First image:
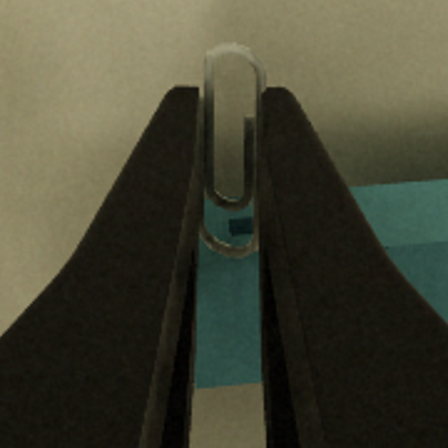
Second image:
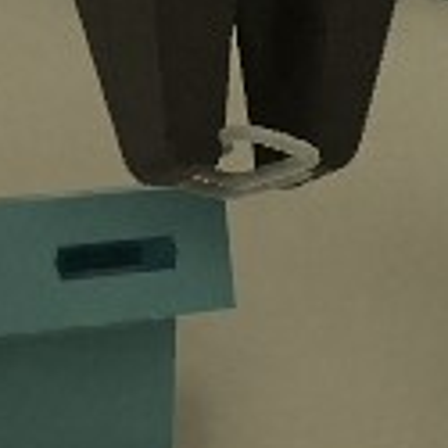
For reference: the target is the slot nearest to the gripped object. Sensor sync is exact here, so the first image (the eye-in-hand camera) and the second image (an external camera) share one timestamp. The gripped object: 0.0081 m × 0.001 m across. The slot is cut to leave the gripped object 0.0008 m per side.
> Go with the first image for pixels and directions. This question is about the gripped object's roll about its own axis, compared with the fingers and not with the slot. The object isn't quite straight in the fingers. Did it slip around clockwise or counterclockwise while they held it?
It slipped around clockwise, 18 degrees.

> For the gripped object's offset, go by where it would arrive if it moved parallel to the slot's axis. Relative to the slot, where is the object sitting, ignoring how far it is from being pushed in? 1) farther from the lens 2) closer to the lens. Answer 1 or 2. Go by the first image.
2

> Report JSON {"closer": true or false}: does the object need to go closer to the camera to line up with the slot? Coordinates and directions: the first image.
{"closer": false}

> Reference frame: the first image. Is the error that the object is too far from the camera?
No

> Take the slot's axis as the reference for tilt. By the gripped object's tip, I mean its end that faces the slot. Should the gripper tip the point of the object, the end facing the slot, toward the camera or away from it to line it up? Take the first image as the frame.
Toward the camera

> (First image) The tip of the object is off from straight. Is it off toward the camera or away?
away

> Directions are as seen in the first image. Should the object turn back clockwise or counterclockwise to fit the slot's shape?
counterclockwise

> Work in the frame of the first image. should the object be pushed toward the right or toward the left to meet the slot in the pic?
toward the right
